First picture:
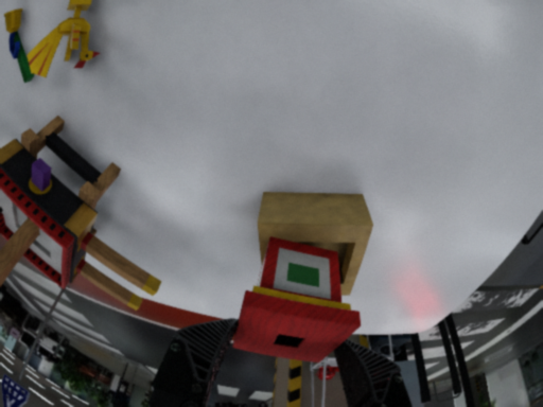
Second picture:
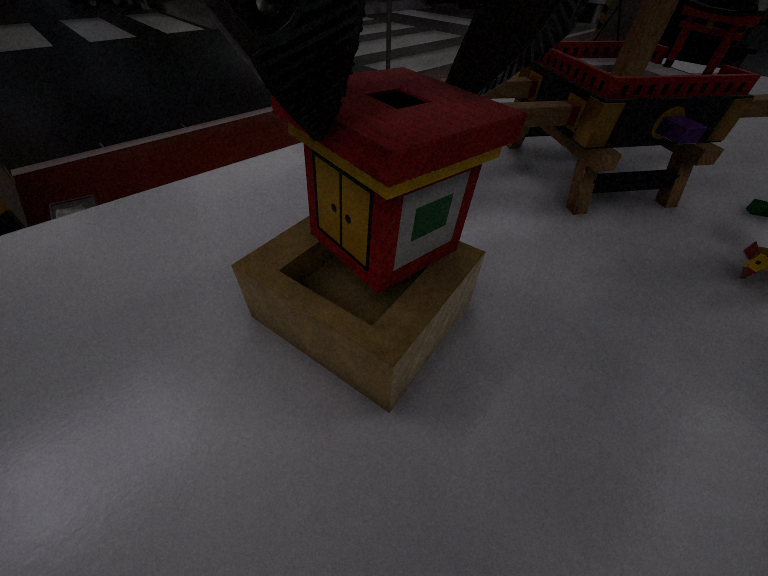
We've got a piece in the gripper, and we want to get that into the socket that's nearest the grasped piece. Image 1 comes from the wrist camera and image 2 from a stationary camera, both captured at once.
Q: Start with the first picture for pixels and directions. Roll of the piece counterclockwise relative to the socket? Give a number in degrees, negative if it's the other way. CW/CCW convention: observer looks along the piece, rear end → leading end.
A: -14

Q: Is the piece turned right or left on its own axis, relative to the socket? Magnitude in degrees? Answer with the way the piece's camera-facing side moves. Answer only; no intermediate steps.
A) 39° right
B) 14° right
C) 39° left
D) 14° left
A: B

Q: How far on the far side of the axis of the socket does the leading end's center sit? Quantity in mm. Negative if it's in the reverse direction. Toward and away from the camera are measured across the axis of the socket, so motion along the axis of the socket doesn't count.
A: -2.4

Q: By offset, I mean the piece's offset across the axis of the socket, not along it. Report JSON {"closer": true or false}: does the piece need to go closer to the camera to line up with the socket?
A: {"closer": false}

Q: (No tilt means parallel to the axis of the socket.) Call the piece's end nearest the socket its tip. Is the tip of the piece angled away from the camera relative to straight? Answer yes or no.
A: yes

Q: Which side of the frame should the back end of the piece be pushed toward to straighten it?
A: Right

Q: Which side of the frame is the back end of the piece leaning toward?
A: Left

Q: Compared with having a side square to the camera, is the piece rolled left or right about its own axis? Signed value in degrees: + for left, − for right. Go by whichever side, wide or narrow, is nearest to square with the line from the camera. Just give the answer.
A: -13

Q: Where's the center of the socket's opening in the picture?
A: (316, 265)

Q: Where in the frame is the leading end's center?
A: (295, 266)

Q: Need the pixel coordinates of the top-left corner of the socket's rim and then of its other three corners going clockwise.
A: (283, 241), (355, 242), (343, 283), (283, 283)

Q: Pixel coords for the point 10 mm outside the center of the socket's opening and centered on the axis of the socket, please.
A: (317, 274)

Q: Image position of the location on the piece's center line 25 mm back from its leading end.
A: (293, 290)

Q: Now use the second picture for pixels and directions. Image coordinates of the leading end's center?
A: (383, 242)

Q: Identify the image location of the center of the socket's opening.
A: (360, 263)

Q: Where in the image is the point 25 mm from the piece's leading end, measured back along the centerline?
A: (388, 199)

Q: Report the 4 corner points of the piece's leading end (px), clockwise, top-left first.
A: (310, 233), (388, 203), (457, 250), (377, 295)

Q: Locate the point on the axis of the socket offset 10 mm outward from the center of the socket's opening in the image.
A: (360, 247)

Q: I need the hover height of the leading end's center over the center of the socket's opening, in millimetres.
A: 2.3

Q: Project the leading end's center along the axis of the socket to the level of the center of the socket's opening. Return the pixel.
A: (383, 245)

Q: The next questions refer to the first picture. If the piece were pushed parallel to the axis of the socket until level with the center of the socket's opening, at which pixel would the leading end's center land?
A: (295, 264)

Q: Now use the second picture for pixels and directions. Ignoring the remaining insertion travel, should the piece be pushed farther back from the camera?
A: No.

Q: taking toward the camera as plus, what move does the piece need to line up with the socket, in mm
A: +13.7 mm

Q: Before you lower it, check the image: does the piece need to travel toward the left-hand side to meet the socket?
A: Yes
